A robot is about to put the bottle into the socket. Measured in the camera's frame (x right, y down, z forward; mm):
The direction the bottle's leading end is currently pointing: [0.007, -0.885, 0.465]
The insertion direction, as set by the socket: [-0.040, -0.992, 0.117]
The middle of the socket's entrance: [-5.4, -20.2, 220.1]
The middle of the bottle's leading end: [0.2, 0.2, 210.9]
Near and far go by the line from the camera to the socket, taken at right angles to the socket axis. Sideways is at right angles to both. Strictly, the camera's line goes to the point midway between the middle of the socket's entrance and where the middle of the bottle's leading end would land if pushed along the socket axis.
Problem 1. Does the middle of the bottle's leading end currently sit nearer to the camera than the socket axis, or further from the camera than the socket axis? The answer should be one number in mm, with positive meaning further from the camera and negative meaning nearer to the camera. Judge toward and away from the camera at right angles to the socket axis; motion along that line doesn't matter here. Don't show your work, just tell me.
-7
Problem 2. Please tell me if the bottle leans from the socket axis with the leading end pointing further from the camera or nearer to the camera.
further
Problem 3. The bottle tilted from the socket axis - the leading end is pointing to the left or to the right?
right
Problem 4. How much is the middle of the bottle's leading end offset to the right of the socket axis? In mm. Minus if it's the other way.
5
